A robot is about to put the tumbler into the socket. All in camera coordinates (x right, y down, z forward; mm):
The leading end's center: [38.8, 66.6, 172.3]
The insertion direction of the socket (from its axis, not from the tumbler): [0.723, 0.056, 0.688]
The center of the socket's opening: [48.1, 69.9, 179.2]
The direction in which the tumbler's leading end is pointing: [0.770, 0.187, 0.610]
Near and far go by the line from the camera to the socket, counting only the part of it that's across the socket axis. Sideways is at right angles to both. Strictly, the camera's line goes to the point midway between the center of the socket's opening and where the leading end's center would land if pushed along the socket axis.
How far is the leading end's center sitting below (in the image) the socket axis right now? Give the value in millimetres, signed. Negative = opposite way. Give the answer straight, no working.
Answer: -3
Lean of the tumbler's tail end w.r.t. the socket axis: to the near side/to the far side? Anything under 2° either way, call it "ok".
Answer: ok
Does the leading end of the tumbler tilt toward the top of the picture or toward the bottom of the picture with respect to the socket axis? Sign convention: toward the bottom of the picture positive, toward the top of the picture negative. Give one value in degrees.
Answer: 9
